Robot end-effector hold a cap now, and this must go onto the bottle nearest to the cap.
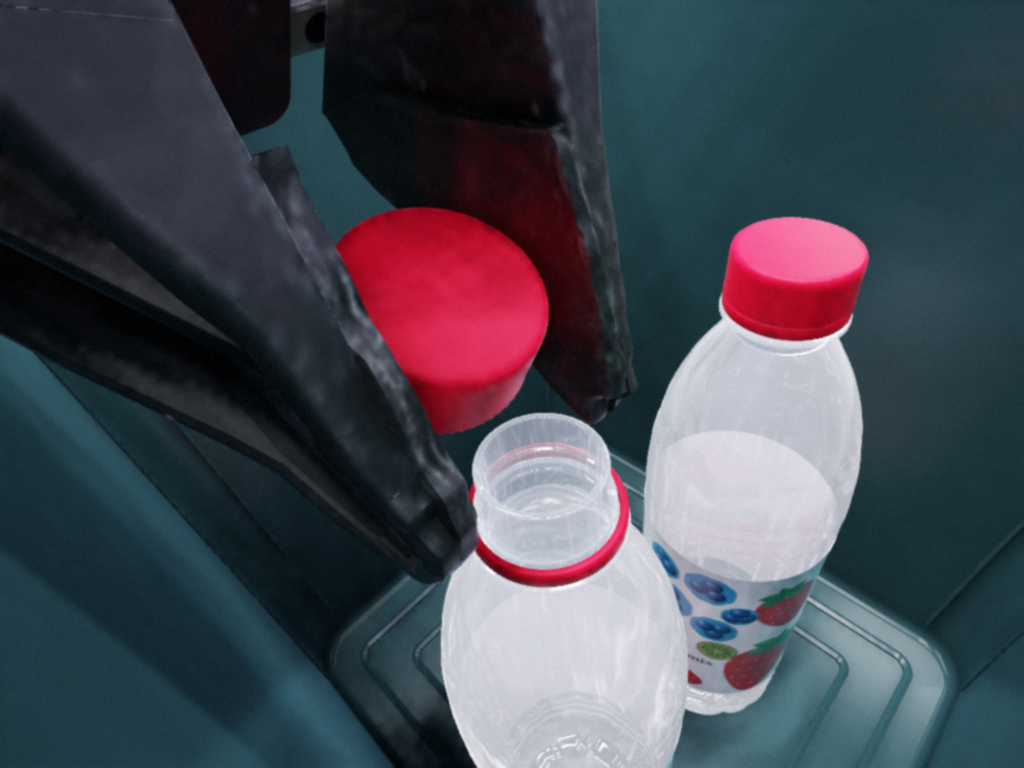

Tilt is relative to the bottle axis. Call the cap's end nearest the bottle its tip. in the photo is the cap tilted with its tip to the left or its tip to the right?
left
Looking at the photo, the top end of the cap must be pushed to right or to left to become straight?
left
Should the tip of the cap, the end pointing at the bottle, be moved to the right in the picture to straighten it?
Yes
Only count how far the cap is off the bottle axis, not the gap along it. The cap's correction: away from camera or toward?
Toward the camera.
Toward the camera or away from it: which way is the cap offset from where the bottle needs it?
Away
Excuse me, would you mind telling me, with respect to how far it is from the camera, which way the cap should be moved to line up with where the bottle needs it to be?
Nearer the camera
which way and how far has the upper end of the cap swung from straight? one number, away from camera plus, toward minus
-20°
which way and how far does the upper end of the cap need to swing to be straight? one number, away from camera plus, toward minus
+20°
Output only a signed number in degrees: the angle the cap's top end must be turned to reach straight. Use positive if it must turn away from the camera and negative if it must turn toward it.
20
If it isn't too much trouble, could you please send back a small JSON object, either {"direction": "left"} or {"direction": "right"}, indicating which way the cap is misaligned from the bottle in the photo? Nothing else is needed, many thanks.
{"direction": "left"}
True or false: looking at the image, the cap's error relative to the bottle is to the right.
False
